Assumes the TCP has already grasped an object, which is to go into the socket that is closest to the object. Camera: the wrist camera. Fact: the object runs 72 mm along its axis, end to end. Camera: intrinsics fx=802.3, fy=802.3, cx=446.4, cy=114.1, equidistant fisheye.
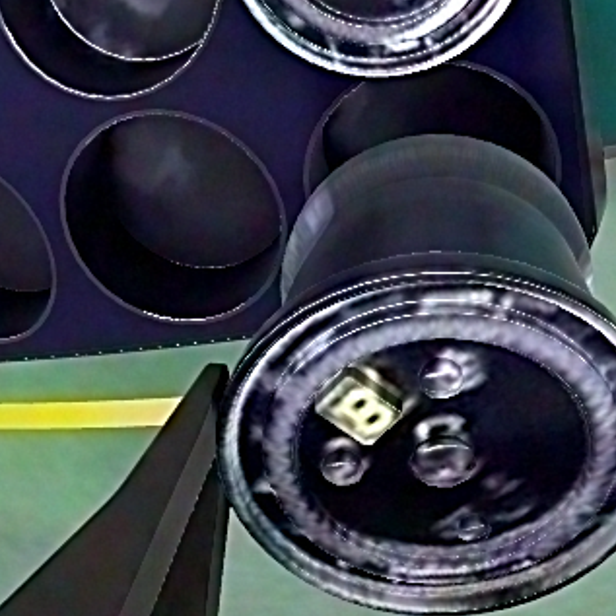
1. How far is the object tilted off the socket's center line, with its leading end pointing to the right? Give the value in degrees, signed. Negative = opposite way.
0
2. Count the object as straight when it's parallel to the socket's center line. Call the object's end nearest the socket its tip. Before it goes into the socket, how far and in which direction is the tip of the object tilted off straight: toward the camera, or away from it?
6° away from the camera
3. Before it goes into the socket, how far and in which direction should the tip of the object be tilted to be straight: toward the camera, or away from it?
6° toward the camera
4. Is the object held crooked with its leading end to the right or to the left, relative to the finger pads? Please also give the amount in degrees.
0°
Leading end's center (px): (437, 276)
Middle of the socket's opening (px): (432, 180)
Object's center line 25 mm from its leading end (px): (438, 328)
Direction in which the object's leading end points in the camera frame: [-0.03, -0.24, 0.97]
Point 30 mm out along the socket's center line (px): (433, 228)
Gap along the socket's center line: 54.6 mm
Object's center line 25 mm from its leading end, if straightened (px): (439, 339)
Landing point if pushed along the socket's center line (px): (433, 179)
